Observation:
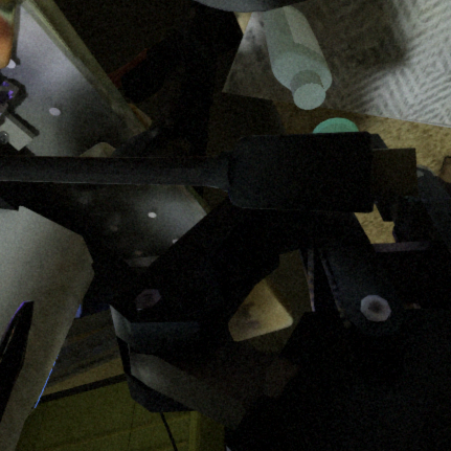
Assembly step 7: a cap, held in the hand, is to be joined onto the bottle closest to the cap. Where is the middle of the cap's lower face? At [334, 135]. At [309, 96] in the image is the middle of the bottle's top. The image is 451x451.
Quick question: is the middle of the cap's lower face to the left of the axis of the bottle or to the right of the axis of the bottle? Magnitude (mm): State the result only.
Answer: right, 5.9 mm

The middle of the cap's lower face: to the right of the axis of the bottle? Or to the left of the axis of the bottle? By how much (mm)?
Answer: right, 5.9 mm

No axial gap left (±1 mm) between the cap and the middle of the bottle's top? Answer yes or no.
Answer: no

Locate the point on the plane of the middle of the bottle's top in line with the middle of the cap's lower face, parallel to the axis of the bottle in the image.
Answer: [321, 96]

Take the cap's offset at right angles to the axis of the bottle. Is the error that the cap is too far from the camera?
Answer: Yes

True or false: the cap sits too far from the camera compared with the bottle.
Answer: True

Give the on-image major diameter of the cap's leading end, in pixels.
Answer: 48 px

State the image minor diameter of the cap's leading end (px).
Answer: 34 px

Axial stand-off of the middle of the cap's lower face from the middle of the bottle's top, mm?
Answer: 32.3 mm

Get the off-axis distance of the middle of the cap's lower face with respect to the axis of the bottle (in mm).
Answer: 6.3 mm
